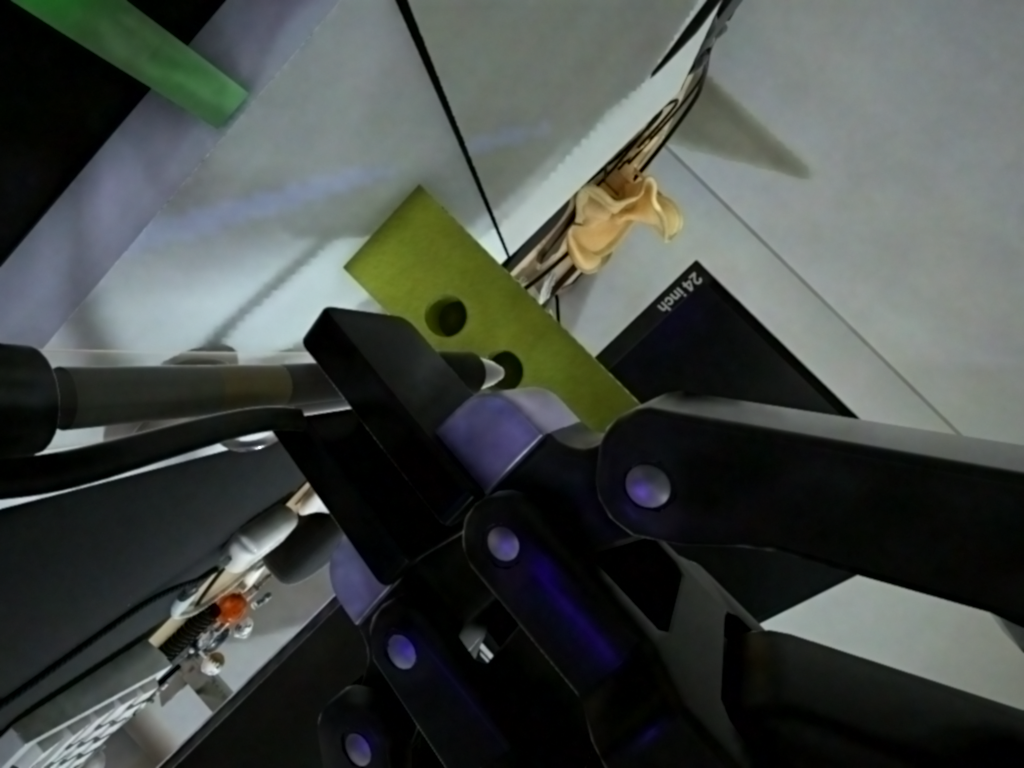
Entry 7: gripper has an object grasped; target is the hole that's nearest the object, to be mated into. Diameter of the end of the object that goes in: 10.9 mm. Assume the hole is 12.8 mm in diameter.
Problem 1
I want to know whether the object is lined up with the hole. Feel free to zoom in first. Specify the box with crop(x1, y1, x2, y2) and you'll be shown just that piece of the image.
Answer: crop(440, 340, 540, 440)
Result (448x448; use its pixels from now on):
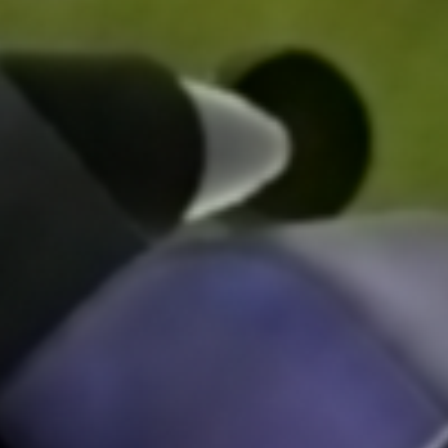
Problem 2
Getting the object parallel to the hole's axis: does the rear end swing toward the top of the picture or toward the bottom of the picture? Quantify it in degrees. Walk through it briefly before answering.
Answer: Leading end at [262, 147]
20 mm back along its center line: [98, 156]
If it were straight, that would be at [217, 155]
The difference has a component of 1.5 px toward the bottom of the picture
At about 18.62 px/mm, that's 1.5 / 18.62 = 0.1 mm
Its rear end leans asin(0.1 / 20) = 0° that way
=> 0 degrees
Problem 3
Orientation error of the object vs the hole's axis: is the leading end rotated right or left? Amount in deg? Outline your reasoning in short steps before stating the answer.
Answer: Leading end at [262, 147]
20 mm back along its center line: [98, 156]
If it were straight, that would be at [217, 155]
The difference has a component of 123.0 px left
At about 18.41 px/mm, that's 123.0 / 18.41 = 6.7 mm
Its rear end leans asin(6.7 / 20) = 20° that way, so its leading end points right
=> right, 20 degrees
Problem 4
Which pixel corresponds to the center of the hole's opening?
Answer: [275, 142]
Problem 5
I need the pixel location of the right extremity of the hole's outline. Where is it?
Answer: [373, 142]
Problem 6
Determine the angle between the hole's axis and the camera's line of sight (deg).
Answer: 7 degrees
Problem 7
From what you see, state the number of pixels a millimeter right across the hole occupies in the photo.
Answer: 15.1
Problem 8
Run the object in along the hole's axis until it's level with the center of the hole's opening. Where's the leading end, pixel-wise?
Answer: [275, 144]
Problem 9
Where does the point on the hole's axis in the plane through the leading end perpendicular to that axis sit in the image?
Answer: [261, 144]
